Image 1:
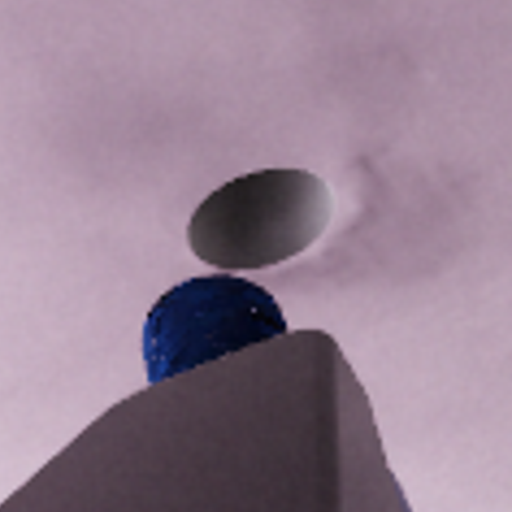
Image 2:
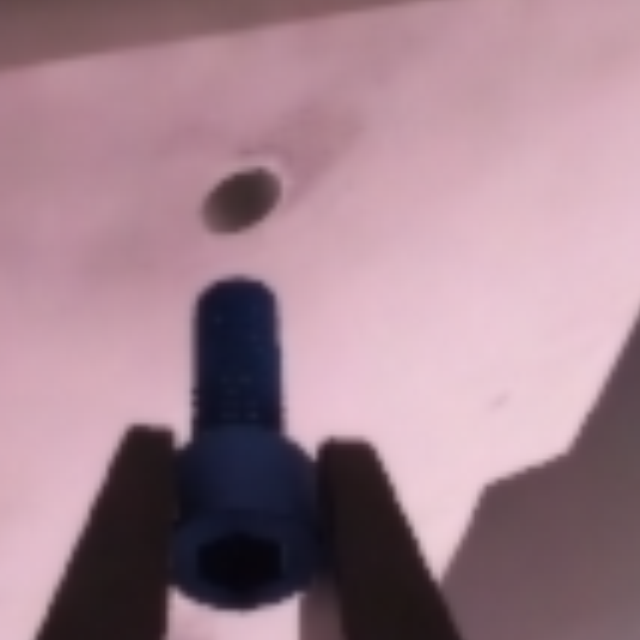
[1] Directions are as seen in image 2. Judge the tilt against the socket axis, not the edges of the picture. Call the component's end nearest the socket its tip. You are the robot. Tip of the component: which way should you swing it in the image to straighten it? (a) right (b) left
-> b
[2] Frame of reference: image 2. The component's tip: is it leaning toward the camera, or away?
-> away
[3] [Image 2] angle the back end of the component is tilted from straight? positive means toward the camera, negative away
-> +18.0°
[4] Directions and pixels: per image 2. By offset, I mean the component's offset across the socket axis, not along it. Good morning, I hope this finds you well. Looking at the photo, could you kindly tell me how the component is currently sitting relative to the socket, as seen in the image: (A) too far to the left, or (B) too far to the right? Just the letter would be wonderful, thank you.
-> A
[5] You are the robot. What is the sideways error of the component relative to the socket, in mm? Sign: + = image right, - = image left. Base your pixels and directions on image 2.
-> -6 mm
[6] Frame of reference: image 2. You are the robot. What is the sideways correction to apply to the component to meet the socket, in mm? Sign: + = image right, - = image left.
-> +6 mm
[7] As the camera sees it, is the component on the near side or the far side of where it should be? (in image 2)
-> the far side
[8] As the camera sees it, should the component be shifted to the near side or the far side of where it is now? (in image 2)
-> the near side
